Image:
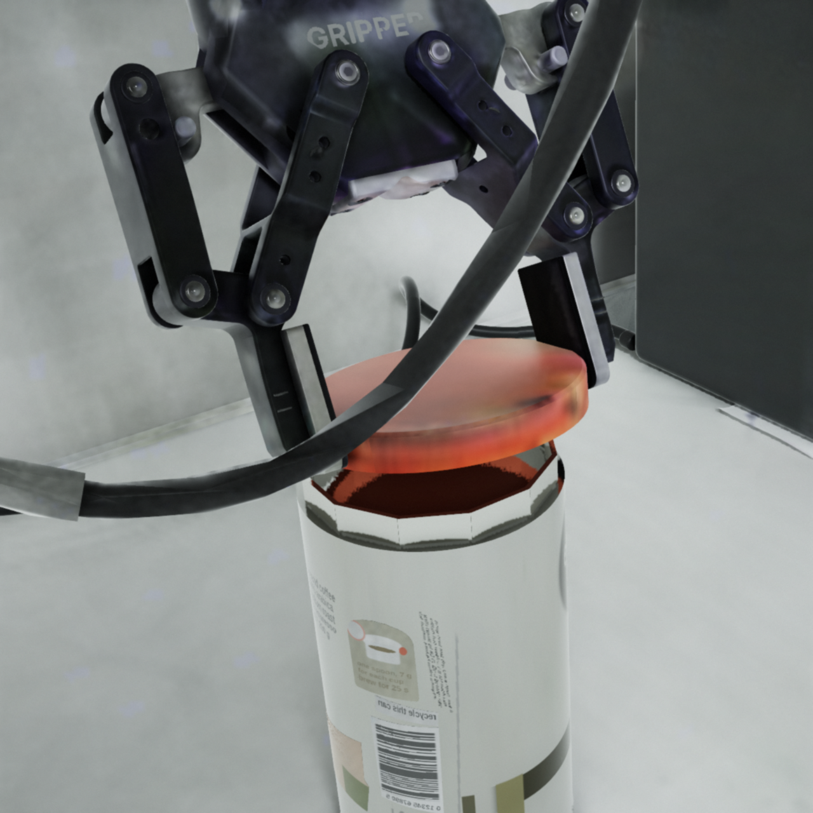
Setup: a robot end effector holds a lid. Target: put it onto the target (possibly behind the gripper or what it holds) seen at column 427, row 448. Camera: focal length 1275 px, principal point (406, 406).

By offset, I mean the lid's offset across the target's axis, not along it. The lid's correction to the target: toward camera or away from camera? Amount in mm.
Toward camera, 2.8 mm.
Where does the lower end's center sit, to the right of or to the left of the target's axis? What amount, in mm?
5.7 mm right
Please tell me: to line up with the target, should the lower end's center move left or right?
Left
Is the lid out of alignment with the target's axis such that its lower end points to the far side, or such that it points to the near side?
Near side
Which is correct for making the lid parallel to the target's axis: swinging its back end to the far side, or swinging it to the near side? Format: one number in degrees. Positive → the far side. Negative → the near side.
-9
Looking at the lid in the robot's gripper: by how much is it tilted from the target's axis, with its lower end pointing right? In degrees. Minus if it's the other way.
4
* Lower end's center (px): (446, 417)
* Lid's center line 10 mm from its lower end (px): (441, 382)
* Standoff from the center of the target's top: 7.2 mm
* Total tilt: 10 deg
